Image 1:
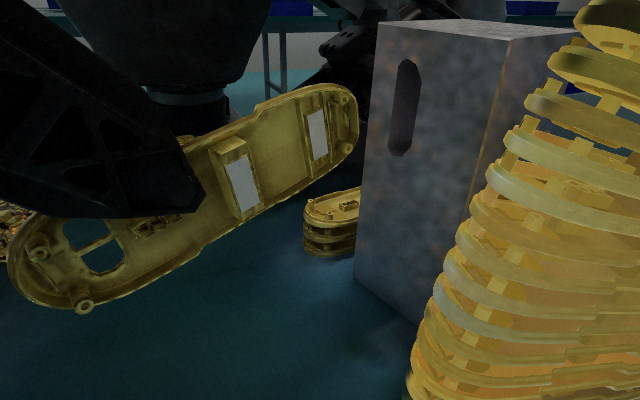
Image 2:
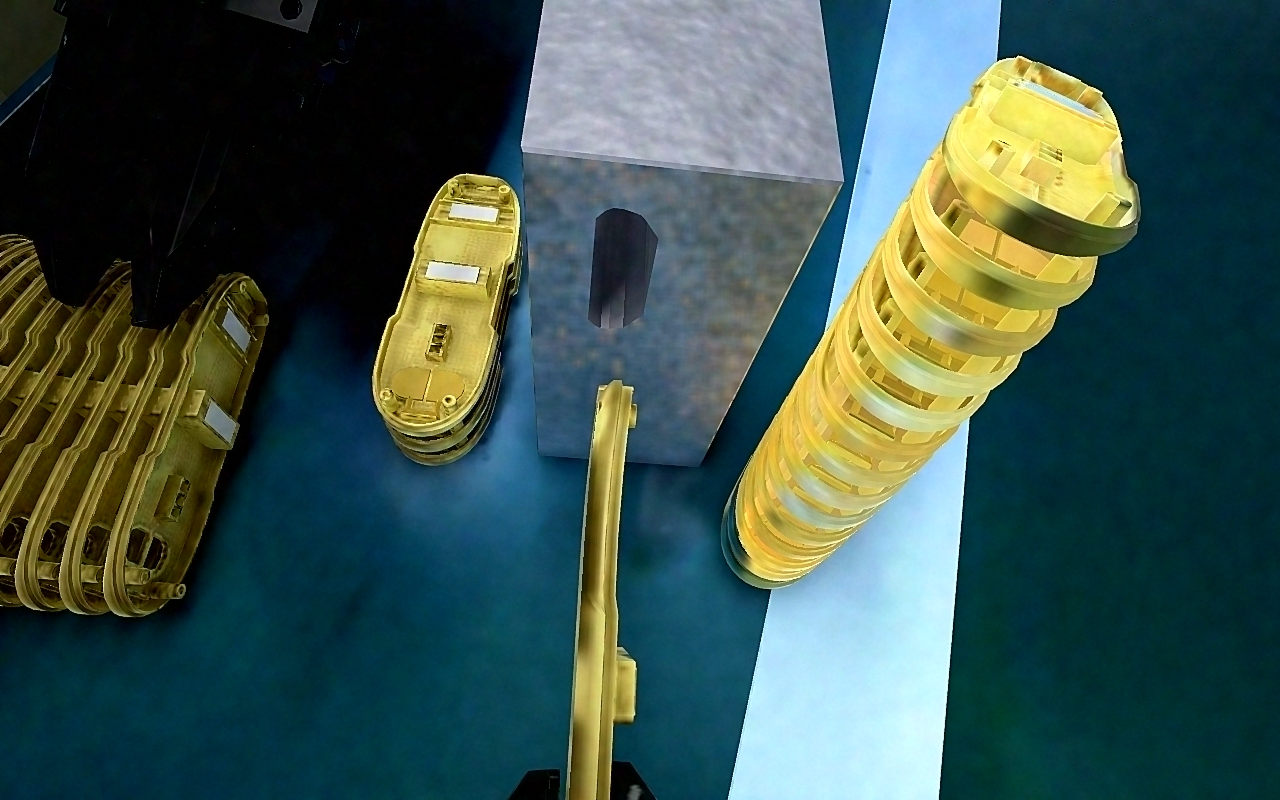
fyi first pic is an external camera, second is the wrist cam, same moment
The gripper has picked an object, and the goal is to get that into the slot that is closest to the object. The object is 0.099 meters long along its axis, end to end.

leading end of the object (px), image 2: (614, 387)
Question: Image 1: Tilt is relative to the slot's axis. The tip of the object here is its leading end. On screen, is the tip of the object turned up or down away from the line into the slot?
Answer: up
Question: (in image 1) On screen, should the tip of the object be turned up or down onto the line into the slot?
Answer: down
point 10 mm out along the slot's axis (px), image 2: (618, 320)
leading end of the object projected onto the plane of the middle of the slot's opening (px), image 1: (405, 103)
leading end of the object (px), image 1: (355, 114)
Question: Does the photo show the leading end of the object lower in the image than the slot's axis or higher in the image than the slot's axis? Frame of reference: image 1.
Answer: higher
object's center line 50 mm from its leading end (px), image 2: (598, 706)
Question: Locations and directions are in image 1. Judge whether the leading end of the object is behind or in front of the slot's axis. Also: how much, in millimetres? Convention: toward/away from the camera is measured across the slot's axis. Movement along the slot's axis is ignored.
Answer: in front, 1 mm
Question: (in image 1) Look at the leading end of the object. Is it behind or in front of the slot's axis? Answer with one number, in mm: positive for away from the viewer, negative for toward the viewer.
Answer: -1
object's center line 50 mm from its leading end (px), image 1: (224, 184)
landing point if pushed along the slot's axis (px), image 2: (621, 266)
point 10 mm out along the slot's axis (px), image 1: (386, 116)
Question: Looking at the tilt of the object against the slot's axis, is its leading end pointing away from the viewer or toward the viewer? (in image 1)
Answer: toward
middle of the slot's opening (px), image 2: (620, 276)
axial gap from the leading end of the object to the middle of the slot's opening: 26 mm
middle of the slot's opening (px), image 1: (404, 111)
